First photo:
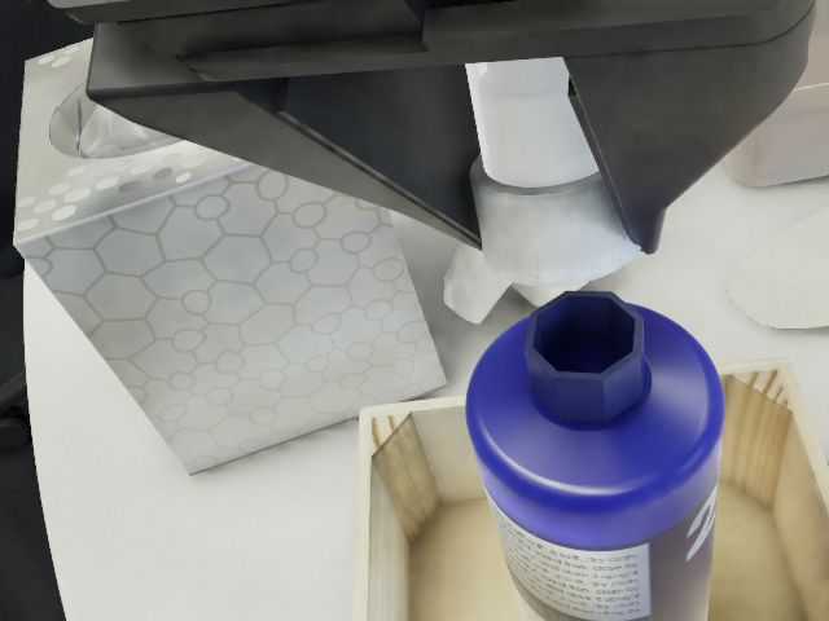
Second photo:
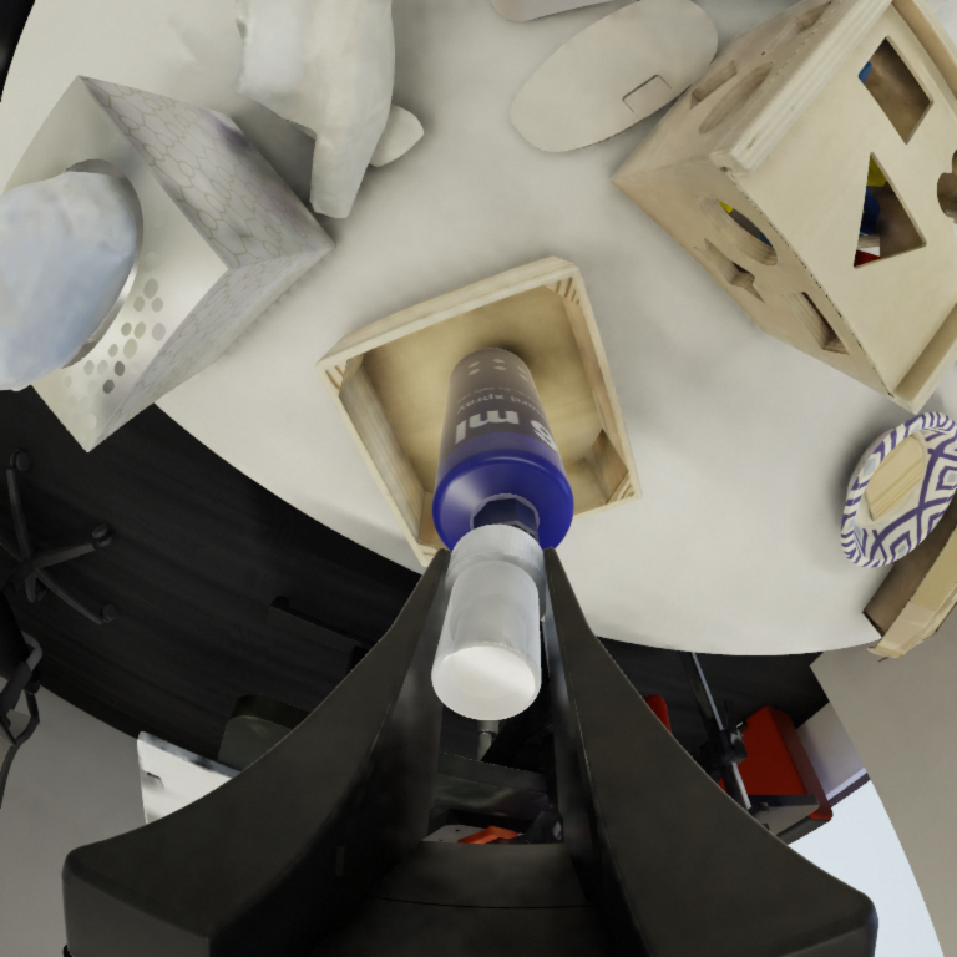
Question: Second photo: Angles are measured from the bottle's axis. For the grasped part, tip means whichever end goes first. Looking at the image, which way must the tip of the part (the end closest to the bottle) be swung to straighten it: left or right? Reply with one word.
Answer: left
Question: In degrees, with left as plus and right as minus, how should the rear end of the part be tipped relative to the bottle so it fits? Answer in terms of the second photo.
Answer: -4°
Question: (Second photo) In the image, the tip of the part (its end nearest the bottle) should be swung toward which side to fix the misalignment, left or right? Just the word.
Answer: left
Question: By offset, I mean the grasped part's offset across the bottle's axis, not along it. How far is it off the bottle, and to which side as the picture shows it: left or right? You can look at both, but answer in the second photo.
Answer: 3.3 mm to the left
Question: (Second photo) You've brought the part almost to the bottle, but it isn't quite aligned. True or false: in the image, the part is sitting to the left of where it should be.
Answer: True
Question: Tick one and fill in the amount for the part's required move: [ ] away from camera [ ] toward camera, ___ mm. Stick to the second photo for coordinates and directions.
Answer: Away from camera, 6.1 mm
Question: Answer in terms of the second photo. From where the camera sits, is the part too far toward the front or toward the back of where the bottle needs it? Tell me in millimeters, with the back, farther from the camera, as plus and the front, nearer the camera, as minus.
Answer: -6.1 mm
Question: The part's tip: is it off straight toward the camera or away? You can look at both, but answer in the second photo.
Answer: Away, by 13°.
